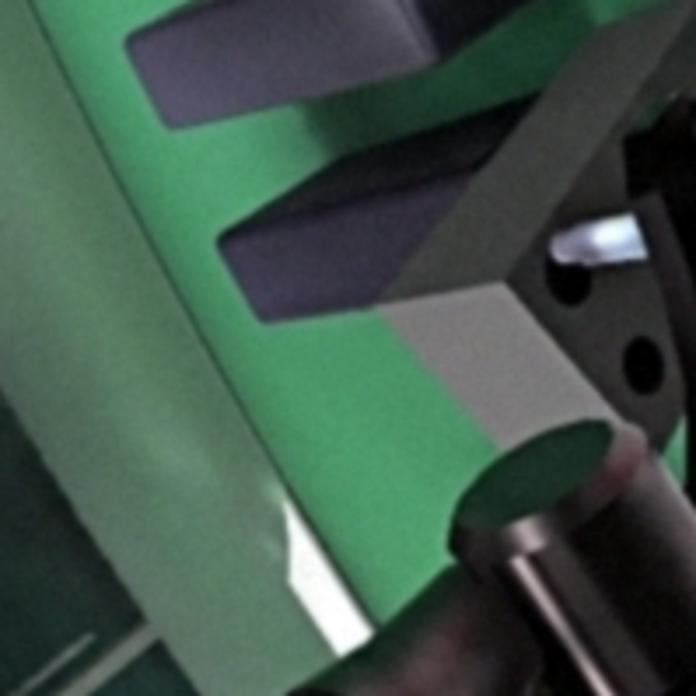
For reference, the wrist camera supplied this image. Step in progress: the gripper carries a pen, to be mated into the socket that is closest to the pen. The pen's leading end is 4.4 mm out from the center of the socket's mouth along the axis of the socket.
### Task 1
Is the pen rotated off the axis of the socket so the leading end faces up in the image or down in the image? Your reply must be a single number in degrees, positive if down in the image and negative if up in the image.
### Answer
-3.0
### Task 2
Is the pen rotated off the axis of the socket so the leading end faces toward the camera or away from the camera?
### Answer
away
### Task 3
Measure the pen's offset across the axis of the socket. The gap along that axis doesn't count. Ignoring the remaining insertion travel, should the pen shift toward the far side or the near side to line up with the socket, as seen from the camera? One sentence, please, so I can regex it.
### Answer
It should shift toward the far side.
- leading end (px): (562, 247)
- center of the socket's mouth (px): (568, 275)
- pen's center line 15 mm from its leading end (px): (613, 239)
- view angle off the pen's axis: 39.2 deg
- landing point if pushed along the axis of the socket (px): (547, 250)
